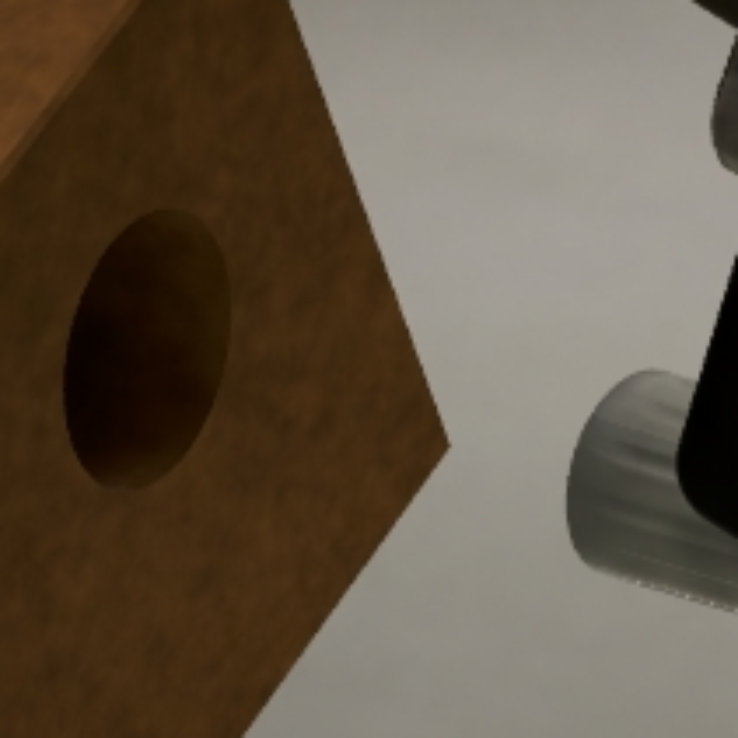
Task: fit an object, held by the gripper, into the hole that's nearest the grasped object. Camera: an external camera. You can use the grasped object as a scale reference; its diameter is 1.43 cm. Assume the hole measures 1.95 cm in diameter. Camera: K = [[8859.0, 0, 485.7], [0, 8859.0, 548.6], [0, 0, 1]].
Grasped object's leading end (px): (630, 471)
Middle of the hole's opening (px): (148, 350)
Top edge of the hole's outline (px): (181, 209)
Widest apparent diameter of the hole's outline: 289 px
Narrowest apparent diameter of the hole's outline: 158 px
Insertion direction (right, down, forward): [-0.83, -0.20, 0.51]
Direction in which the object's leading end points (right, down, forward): [-0.77, -0.24, 0.60]
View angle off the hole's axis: 57°
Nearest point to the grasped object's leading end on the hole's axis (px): (540, 441)
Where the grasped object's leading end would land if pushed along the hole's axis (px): (243, 381)

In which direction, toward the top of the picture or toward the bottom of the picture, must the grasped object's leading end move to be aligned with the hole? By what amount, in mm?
Up, 0.6 mm

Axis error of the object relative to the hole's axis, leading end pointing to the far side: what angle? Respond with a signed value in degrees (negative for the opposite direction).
6

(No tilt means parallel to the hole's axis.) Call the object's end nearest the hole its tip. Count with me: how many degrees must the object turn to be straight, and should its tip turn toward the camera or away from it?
6 degrees, toward the camera.

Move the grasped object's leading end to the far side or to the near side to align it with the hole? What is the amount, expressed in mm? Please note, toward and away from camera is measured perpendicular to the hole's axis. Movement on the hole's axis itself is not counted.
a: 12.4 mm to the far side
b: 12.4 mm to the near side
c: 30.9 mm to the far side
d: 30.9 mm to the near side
b

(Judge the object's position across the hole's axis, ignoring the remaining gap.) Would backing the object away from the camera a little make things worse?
Yes

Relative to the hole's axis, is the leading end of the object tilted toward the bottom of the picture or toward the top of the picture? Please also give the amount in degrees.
Up, 3°

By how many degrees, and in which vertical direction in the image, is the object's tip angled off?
3° up
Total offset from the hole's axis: 12.4 mm
